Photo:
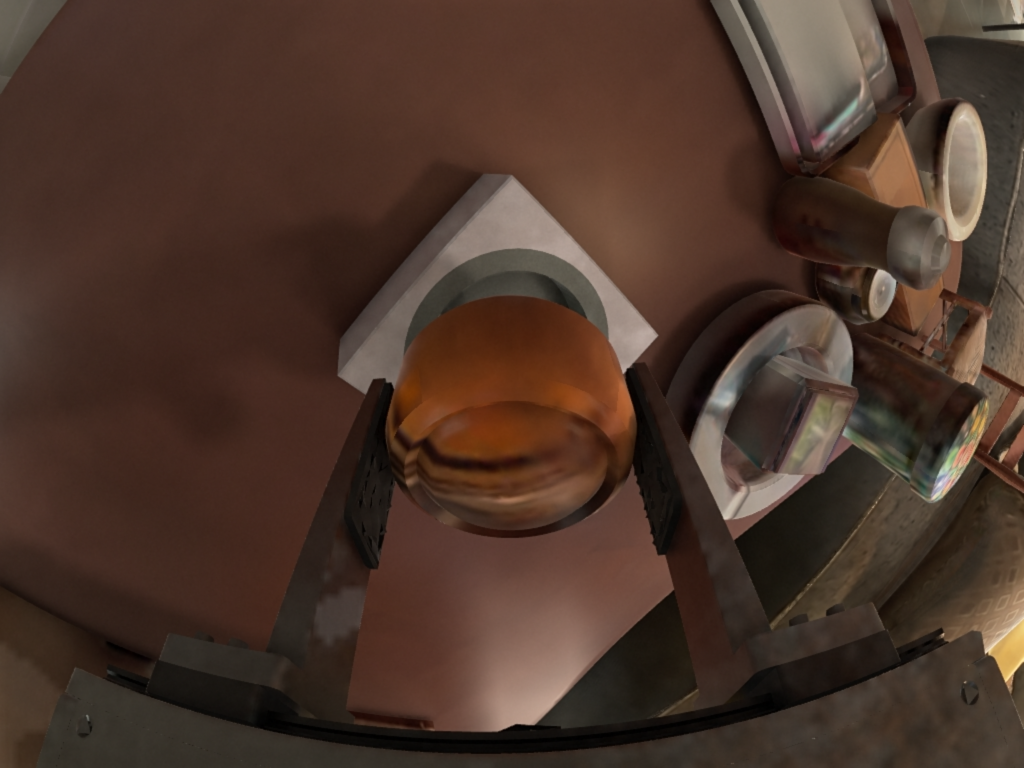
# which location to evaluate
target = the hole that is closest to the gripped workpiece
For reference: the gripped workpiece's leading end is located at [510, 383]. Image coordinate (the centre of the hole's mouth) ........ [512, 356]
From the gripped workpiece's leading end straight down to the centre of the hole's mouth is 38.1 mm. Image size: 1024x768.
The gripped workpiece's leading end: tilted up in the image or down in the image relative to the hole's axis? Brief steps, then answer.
Leading end at [510, 383]
30 mm back along its center line: [511, 455]
If it were straight, that would be at [544, 431]
The difference has a component of 22.4 px down in the image
At about 3.2 px/mm, that's 22.4 / 3.2 = 7.0 mm
Its back end leans asin(7.0 / 30) = 13° that way, so its leading end points up in the image
Answer: up
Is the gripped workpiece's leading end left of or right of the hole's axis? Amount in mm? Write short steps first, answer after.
Leading end at [510, 383], hole at [512, 356]
Gap along the axis ≈ 38.1 mm
Pushed straight in, it lands at [480, 341]
Its miss has a component of 31.8 px left
Scale that way ≈ 2.5 px/mm
Offset = 31.8 / 2.5 = 12.7 mm
Answer: left, 12.7 mm
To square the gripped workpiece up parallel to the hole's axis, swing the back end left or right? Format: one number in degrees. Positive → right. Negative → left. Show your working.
Leading end at [510, 383]
30 mm back along its center line: [511, 455]
If it were straight, that would be at [544, 431]
The difference has a component of 30.6 px left
At about 3.68 px/mm, that's 30.6 / 3.68 = 8.3 mm
Its back end leans asin(8.3 / 30) = 16° that way, so its leading end points right
Answer: +16
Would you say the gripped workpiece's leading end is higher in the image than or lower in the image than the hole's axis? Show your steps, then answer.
Leading end at [510, 383], hole at [512, 356]
Gap along the axis ≈ 38.1 mm
Pushed straight in, it lands at [480, 341]
Its miss has a component of 18.5 px up in the image
Scale that way ≈ 2.4 px/mm
Offset = 18.5 / 2.4 = 7.7 mm
Answer: higher
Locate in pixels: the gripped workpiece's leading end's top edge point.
[510, 292]
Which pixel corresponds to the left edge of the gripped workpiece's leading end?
[407, 378]
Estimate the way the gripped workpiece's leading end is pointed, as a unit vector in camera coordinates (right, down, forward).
[-0.02, -0.64, 0.77]
